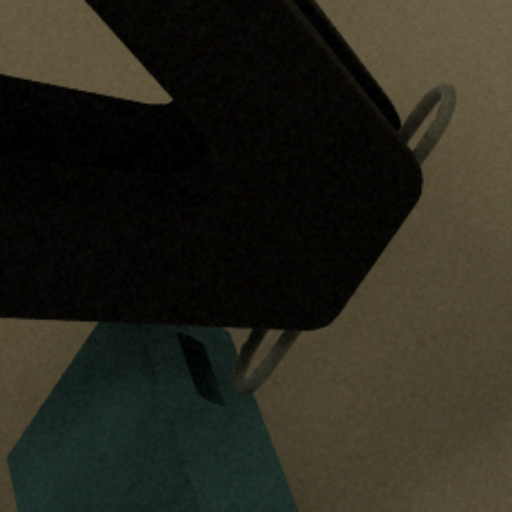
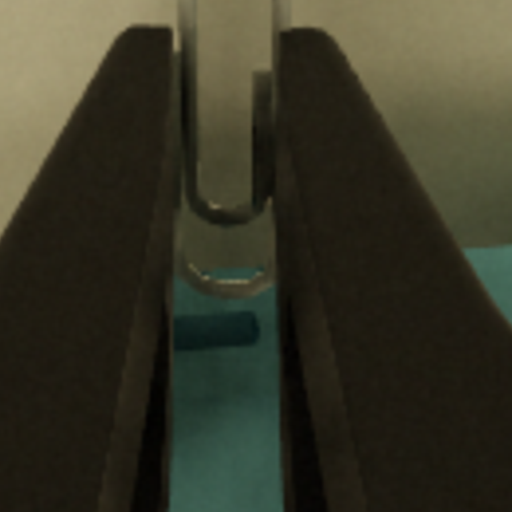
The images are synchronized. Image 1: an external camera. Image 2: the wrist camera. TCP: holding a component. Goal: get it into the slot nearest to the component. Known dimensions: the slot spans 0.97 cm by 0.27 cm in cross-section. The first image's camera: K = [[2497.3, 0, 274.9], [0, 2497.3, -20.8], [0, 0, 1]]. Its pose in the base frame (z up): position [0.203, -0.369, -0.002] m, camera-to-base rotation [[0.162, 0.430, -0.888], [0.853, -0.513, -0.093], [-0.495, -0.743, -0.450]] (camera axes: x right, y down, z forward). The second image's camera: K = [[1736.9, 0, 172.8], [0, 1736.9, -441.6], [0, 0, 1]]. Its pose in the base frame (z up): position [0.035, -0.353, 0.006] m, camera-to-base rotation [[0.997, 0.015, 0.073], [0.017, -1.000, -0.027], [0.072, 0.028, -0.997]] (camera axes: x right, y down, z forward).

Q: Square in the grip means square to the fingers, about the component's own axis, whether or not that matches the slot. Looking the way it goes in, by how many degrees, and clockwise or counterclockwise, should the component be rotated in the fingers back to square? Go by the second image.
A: It should be rotated 5° counterclockwise back to square.
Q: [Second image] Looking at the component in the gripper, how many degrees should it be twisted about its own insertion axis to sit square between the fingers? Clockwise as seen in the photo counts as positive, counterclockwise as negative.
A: -5°
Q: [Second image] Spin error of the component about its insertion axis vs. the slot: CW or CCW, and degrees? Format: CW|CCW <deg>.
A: CW 11
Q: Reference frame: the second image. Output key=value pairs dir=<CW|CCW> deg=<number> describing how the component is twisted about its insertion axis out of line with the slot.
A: dir=CW deg=11
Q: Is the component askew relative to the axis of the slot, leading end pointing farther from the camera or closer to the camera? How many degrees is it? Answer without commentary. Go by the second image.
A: Closer, 1°
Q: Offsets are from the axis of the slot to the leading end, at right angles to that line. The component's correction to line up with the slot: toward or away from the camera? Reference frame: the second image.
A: Toward
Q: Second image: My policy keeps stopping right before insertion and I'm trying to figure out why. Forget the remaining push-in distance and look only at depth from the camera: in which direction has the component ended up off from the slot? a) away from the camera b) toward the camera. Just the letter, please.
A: a
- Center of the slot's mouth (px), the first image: (200, 368)
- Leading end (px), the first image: (234, 389)
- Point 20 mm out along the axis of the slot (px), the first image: (344, 162)
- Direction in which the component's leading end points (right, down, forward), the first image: [-0.55, 0.80, 0.22]
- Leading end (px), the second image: (225, 297)
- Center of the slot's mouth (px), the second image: (187, 333)
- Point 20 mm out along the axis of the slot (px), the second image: (183, 109)
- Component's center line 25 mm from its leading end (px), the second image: (225, 8)
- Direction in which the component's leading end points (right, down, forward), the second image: [0.01, 0.89, 0.45]
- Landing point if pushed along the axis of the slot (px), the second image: (225, 305)
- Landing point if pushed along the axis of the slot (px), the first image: (228, 397)
